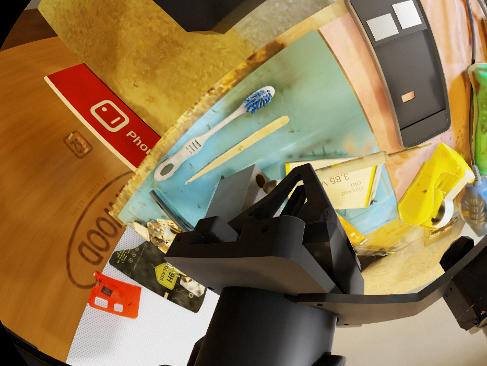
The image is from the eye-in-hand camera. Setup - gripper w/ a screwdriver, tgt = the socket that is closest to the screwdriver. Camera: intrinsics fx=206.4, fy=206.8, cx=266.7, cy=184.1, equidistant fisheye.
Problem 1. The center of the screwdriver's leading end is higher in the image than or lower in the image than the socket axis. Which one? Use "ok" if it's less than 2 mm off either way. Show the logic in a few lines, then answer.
Leading end at (266, 188), socket at (260, 181)
Gap along the axis ≈ 0.7 mm
Pushed straight in, it lands at (265, 188)
Its miss has a component of 9.0 px toward the bottom of the picture
Scale that way ≈ 1.2 px/mm
Offset = 9.0 / 1.2 = 7.5 mm
So: lower
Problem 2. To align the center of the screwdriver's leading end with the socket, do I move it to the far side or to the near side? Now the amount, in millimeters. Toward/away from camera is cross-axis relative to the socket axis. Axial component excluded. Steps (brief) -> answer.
Leading end at (266, 188), socket at (260, 181)
Gap along the axis ≈ 0.7 mm
Pushed straight in, it lands at (265, 188)
Its miss has a component of 1.6 px to the far side
Scale that way ≈ 0.67 px/mm
Offset = 1.6 / 0.67 = 2.4 mm
So: near side, 2.4 mm
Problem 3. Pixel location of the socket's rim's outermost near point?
(256, 182)
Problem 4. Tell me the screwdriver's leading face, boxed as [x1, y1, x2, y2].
[262, 183, 269, 194]
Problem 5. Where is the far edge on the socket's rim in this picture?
(264, 179)
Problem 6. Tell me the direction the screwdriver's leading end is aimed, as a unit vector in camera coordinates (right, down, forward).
[-0.80, 0.22, 0.56]
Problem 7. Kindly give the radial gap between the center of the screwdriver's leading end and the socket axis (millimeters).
7.9 mm
